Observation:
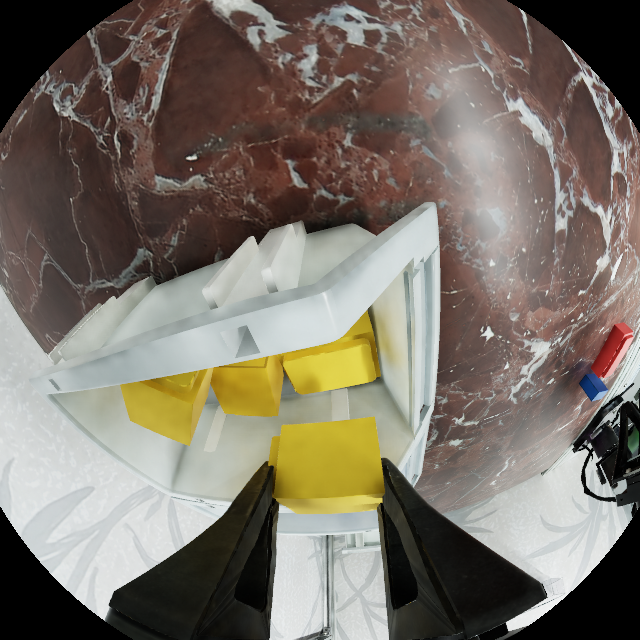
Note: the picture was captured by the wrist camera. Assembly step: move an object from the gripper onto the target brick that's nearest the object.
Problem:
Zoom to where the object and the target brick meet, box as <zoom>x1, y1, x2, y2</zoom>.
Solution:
<zoom>200, 240, 490, 530</zoom>
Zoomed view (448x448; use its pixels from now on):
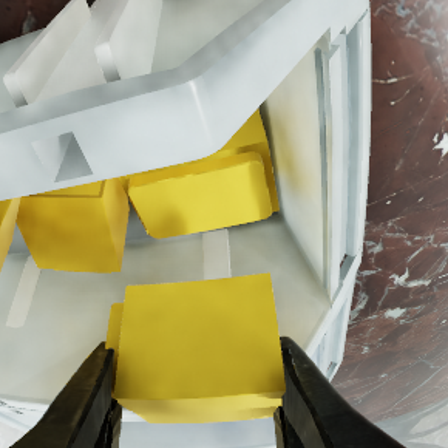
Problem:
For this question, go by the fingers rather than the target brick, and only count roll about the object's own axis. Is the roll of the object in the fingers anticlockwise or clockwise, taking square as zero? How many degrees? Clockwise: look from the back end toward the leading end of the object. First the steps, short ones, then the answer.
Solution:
Across its leading end, its midline runs from (141, 311) to (270, 299)
Square in the fingers, that would run from (139, 307) to (270, 304)
So it's rolled about 8° anticlockwise
Final answer: 8° anticlockwise
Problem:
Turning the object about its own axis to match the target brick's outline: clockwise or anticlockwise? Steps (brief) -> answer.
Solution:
Across its leading end, its midline runs from (141, 311) to (270, 299)
Matched to the target brick, that would run from (143, 313) to (270, 296)
So it's rolled about 5° clockwise
Final answer: anticlockwise
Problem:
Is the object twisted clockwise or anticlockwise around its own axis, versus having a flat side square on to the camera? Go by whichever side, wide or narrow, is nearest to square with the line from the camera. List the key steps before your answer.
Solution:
Across its leading end, its midline runs from (141, 311) to (270, 299)
Square to the camera, that would run from (139, 307) to (270, 303)
So it's rolled about 7° anticlockwise
Final answer: anticlockwise
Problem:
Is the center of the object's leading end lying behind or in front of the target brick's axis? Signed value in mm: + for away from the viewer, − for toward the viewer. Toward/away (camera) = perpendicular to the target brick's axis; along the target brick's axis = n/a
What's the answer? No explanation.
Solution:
13.0
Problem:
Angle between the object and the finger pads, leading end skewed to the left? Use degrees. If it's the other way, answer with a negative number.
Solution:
0
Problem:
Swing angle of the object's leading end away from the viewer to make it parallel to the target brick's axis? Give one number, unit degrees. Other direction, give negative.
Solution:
1
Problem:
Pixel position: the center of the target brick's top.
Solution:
(202, 204)
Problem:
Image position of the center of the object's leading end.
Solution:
(205, 307)
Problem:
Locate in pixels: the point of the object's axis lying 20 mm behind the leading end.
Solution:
(206, 370)
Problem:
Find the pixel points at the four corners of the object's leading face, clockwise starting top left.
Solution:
(125, 284), (270, 271), (271, 322), (154, 332)
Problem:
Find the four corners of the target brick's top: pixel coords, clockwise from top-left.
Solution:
(123, 188), (262, 158), (273, 218), (152, 241)
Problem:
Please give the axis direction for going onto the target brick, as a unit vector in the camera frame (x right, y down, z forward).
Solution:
[0.00, -0.57, 0.82]
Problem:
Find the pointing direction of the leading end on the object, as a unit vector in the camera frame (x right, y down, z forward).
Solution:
[0.01, -0.59, 0.81]
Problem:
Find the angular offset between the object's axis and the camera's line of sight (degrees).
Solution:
63
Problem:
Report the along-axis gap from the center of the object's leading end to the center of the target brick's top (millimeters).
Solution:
29.6
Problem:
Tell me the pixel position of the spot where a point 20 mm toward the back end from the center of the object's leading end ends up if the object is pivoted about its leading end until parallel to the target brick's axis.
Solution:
(207, 370)
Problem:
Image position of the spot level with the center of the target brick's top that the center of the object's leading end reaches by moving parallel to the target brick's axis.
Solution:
(202, 231)
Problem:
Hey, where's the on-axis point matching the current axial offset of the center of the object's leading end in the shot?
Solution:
(205, 284)
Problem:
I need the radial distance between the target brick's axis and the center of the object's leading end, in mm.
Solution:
13.0
